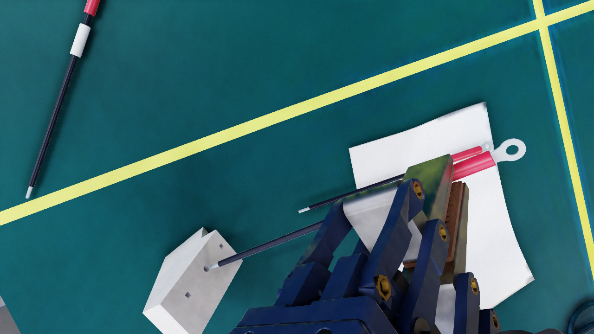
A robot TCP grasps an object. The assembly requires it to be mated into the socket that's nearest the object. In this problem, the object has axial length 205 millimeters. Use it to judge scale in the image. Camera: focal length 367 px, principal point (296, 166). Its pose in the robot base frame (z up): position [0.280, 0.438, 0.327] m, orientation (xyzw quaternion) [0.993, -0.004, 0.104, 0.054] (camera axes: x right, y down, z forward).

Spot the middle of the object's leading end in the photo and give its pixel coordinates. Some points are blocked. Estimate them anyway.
(210, 267)
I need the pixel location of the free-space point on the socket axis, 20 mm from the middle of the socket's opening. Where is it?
(225, 258)
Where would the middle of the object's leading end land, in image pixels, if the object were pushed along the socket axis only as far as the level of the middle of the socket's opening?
(208, 268)
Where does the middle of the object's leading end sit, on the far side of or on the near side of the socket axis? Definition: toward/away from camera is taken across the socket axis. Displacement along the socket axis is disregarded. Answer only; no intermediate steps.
far side
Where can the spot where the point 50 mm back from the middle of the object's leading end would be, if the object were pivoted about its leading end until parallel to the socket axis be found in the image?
(261, 241)
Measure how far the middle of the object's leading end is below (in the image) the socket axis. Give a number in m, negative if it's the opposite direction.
0.0007
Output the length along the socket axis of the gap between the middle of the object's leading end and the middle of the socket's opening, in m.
0.0021 m
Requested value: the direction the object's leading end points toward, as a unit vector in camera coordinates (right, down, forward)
[-0.80, 0.39, 0.46]
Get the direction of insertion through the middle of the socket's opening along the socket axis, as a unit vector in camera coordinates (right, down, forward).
[-0.77, 0.47, 0.44]
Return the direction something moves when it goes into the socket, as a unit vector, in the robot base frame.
[-0.67, -0.51, -0.54]
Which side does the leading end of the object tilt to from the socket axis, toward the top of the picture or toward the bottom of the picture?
up
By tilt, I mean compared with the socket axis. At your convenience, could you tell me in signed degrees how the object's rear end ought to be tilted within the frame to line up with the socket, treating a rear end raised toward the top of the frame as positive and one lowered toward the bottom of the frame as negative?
+5°
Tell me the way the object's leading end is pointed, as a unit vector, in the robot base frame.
[-0.69, -0.44, -0.57]
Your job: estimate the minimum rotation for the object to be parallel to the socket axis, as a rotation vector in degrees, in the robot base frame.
[-3, 0, 3]
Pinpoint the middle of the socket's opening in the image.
(206, 268)
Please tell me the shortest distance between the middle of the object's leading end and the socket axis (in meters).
0.0017 m
